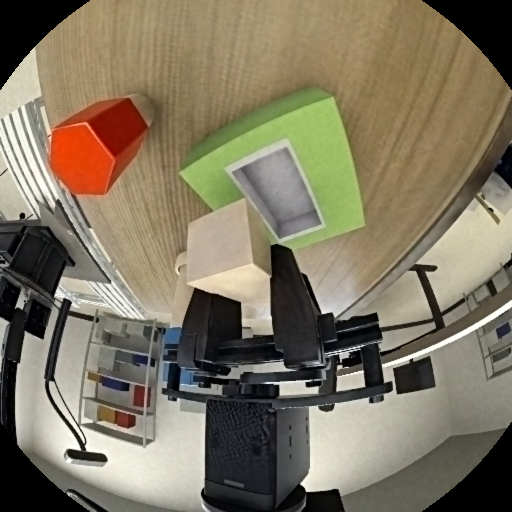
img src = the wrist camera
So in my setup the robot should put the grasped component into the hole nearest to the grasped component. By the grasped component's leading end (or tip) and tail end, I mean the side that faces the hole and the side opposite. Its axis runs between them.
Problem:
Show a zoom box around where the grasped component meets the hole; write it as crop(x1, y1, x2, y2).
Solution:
crop(110, 130, 350, 370)
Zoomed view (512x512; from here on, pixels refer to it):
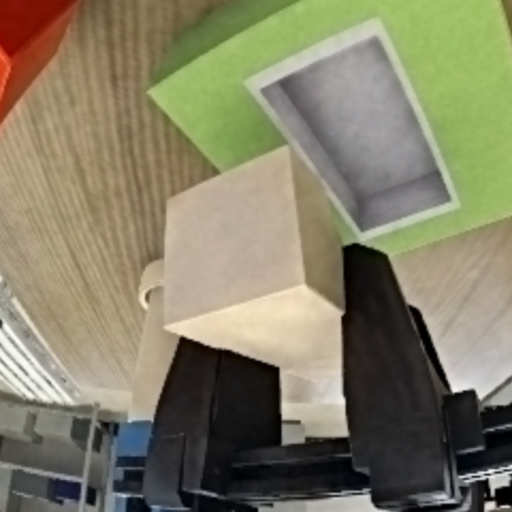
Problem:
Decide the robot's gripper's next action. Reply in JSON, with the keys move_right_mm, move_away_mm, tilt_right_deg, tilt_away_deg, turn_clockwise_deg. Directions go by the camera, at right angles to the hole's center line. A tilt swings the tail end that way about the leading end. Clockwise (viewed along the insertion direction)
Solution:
{"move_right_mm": 21.4, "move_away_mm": 2.8, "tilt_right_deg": -4, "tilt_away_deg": -10, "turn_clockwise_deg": -1}
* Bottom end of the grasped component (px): [297, 237]
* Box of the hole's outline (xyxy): [258, 34, 452, 232]
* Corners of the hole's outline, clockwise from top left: [258, 89], [377, 34], [452, 201], [361, 232]
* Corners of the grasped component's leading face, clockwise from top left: [165, 198], [288, 141], [391, 266], [302, 293]
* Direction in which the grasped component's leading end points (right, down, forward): [-0.11, -0.89, 0.44]
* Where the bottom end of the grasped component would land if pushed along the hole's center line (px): [297, 149]
